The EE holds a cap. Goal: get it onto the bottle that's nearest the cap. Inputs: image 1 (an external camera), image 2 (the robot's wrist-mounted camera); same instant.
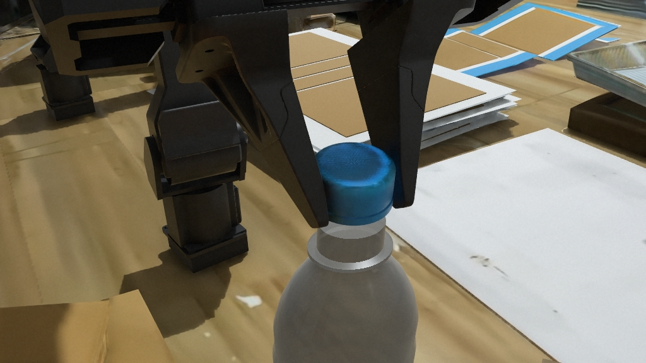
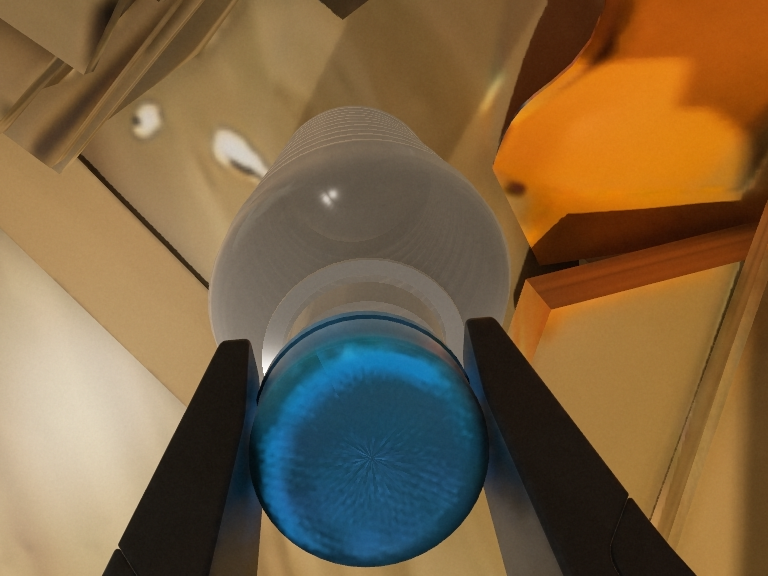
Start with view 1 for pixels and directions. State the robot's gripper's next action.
Swing the cap's back end 4 deg left and 8 deg to the far side, pivoting on its leading end. Move the cap 2.4 mm to the near side. Then push it straight on.
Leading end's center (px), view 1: [350, 198]
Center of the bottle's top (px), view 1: [351, 219]
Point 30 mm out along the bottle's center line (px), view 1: [350, 148]
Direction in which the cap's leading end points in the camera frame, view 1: [-0.03, 0.81, 0.59]
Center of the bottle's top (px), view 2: [365, 381]
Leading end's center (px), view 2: [365, 419]
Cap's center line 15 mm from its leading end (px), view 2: [371, 455]
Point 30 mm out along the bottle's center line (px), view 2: [381, 482]
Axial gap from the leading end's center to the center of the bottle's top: 8.0 mm
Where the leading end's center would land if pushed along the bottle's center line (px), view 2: [362, 395]
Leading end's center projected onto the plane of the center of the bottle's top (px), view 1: [350, 216]
